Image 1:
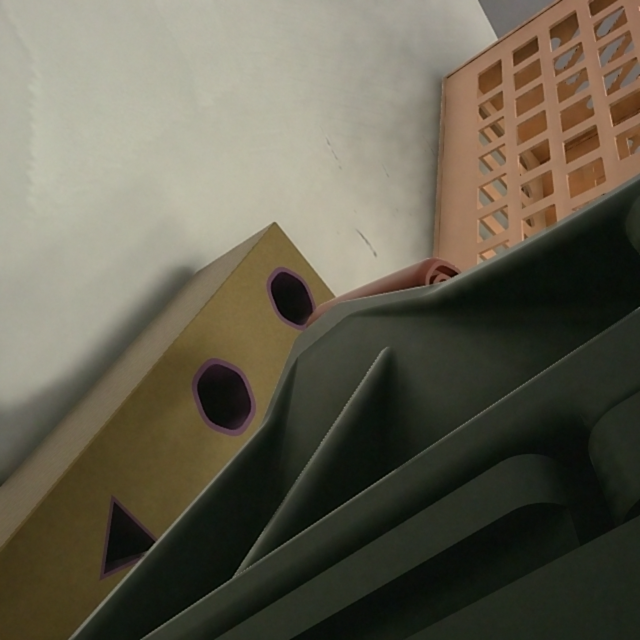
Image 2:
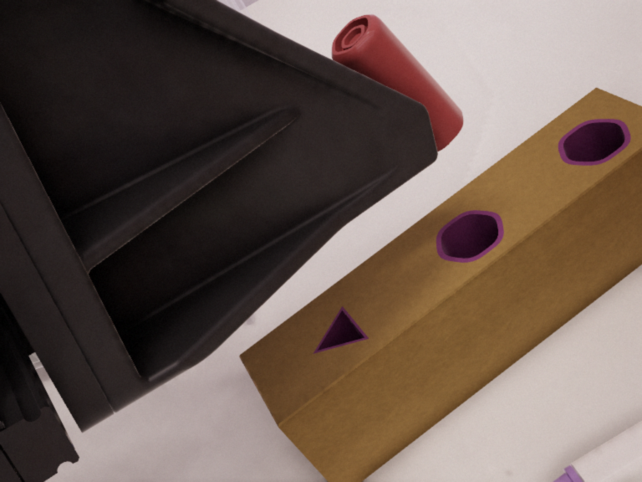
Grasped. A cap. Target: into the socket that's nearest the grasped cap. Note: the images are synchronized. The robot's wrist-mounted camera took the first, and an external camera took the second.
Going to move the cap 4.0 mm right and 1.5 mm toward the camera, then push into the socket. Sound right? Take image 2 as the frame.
No. That move goes the wrong way. Swing the cap's back end 14° right, pivoting on its leading end. Shift the cap 4.0 mm left and 1.5 mm toward the camera. Then guide it straight in.
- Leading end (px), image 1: [332, 336]
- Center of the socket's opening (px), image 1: [225, 396]
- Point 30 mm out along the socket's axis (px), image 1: [328, 348]
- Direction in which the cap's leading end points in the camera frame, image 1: [-0.58, 0.25, 0.77]
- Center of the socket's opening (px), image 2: [469, 235]
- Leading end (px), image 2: [439, 131]
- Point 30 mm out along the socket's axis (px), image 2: [422, 140]
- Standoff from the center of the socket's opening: 29.2 mm
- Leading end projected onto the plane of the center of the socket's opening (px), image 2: [482, 224]
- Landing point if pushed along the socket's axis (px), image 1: [233, 383]
